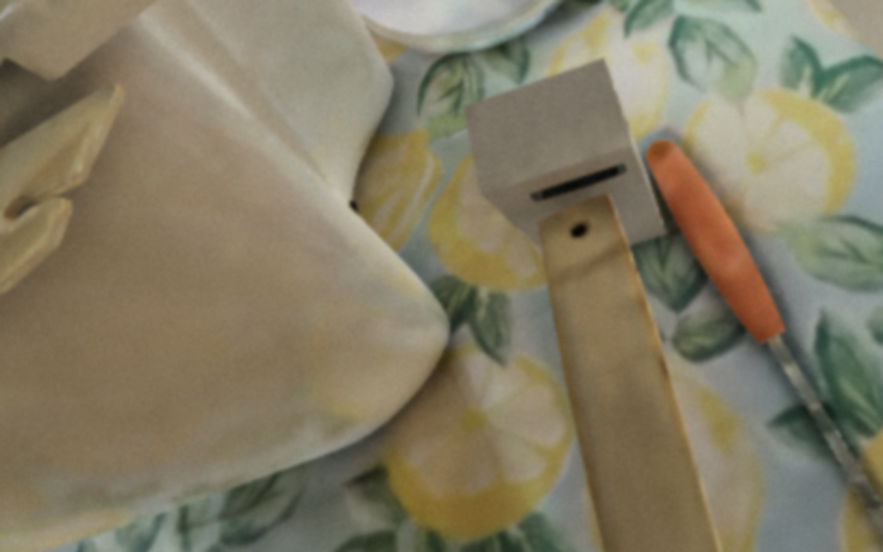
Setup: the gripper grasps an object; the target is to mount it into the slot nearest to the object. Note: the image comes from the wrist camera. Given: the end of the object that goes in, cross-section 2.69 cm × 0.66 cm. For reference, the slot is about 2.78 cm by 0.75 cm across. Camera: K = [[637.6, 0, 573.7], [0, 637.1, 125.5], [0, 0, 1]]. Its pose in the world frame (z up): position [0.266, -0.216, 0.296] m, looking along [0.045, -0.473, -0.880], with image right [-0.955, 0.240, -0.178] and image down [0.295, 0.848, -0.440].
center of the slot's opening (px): [579, 183]
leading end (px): [574, 210]
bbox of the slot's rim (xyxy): [538, 167, 619, 198]
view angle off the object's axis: 43 degrees
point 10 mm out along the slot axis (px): [586, 210]
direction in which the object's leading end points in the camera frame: [-0.18, -0.55, 0.81]
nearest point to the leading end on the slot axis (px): [583, 200]
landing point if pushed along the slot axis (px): [569, 194]
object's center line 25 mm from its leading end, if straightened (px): [592, 281]
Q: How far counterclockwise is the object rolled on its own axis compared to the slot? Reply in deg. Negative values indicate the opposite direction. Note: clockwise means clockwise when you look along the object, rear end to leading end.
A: 2
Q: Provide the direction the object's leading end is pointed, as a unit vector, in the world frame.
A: [0.04, -0.90, -0.44]
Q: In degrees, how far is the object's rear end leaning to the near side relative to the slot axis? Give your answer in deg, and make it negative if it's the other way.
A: 26
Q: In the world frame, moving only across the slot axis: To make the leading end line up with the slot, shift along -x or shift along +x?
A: -x
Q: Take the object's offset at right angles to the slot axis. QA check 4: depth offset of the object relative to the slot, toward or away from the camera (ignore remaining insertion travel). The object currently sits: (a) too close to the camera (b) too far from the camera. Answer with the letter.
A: b
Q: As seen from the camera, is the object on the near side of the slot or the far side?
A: far
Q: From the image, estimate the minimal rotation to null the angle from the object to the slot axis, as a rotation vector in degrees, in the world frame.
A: [-26, 0, -2]
